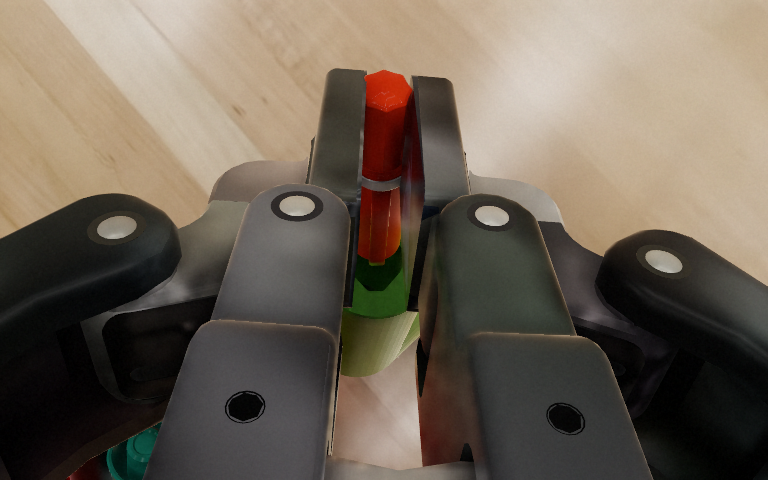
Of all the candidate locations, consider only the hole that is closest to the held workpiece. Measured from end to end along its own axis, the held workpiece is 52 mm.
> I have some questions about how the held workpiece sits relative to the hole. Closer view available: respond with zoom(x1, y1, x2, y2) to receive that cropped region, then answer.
zoom(240, 90, 470, 320)
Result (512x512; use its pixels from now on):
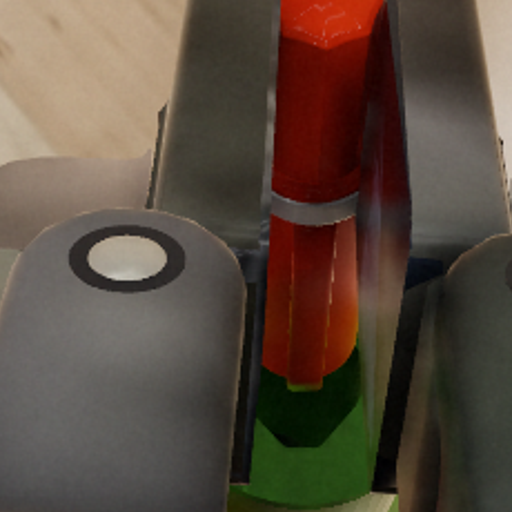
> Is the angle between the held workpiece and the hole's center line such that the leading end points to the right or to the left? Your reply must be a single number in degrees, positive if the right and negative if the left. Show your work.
Leading end at (301, 338)
50 mm back along its center line: (323, 23)
If it were straight, that would be at (380, 25)
The difference has a component of 55.8 px to the left
At about 13.77 px/mm, that's 55.8 / 13.77 = 4.1 mm
Its rear end leans asin(4.1 / 50) = 5° that way, so its leading end points to the right
Final answer: 5
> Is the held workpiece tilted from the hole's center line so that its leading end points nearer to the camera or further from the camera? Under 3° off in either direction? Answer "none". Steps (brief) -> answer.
If it were straight, the held workpiece would be seen about 28° from end-on
It's seen about 27° from end-on
Its rear end leans 28 - 27 = 1° nearer to the camera, so its leading end points further from the camera
Final answer: none
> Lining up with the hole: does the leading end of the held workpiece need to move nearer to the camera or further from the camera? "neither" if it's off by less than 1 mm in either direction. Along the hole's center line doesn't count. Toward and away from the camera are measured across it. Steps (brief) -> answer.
Leading end at (301, 338), hole at (299, 379)
Gap along the axis ≈ 0.5 mm
Pushed straight in, it lands at (301, 340)
Its miss has a component of 37.8 px further from the camera
Scale that way ≈ 8.67 px/mm
Offset = 37.8 / 8.67 = 4.4 mm
Final answer: nearer
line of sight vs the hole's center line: 26°
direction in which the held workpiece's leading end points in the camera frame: [-0.04, 0.46, 0.89]
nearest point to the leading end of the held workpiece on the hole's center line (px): (299, 377)
